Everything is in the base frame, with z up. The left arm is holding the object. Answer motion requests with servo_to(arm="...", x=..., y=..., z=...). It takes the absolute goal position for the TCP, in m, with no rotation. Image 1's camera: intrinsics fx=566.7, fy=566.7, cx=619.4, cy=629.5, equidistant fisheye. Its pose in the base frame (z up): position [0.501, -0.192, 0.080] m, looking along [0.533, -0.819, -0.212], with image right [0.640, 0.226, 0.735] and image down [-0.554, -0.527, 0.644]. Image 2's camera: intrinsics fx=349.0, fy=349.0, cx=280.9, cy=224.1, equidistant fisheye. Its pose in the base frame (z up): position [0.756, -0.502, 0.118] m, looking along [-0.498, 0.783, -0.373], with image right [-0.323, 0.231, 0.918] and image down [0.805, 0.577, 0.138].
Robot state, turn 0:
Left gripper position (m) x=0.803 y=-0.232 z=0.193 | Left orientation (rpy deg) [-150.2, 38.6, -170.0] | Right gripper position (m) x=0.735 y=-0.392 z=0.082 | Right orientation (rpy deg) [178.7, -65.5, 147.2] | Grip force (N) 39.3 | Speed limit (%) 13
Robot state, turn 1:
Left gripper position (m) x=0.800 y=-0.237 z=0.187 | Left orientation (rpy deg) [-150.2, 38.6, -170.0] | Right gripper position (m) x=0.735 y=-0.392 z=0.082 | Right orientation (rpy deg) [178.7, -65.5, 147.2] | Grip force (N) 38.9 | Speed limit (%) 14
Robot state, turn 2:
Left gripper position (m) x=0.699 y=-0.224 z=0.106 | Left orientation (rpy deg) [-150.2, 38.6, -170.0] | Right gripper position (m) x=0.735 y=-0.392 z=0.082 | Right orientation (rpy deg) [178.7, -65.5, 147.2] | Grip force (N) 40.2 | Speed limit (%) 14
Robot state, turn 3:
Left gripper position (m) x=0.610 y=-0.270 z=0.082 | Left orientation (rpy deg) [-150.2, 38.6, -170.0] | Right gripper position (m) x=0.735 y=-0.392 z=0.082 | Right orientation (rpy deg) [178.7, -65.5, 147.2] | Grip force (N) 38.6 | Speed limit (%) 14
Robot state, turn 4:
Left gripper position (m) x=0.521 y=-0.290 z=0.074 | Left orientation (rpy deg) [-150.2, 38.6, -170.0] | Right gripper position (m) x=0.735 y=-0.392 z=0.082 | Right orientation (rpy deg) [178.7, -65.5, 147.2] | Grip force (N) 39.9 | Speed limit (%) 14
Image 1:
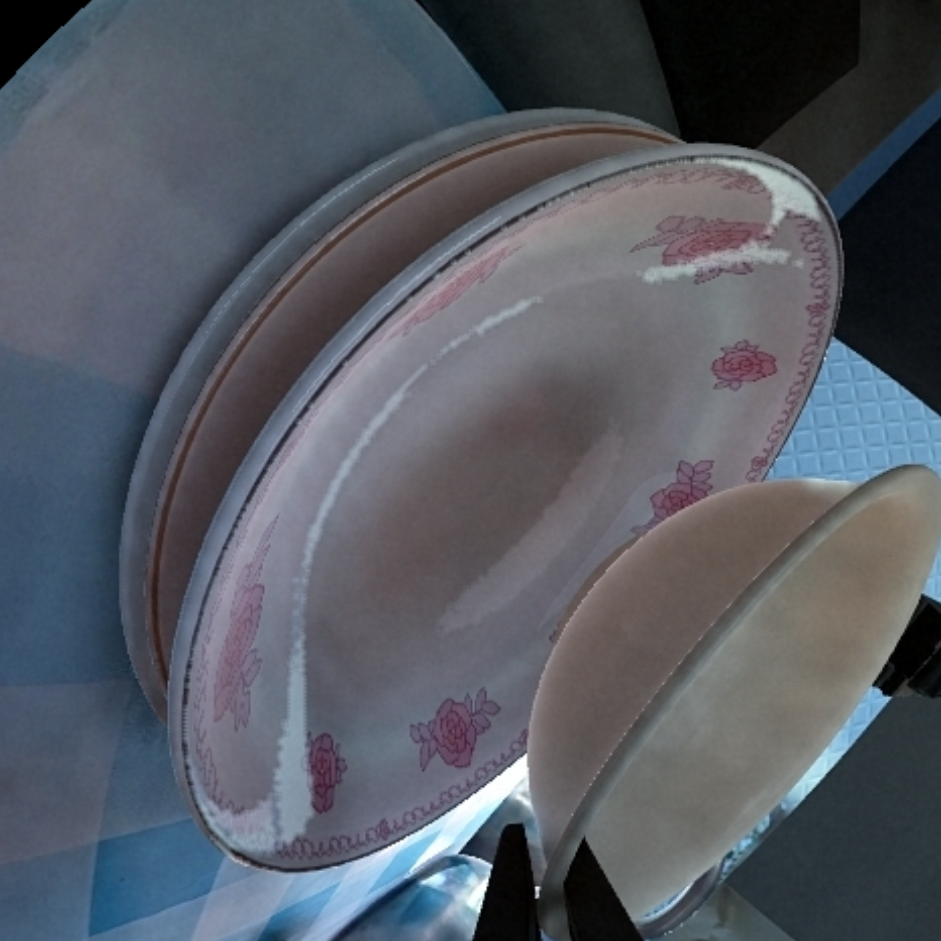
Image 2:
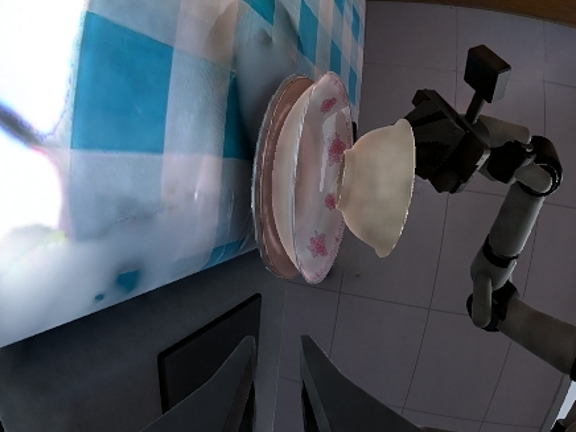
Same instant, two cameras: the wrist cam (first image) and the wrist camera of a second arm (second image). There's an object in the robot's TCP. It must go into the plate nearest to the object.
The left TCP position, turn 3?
x=0.610 y=-0.270 z=0.082
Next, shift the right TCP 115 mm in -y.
servo_to(arm="right", x=0.735, y=-0.507, z=0.082)
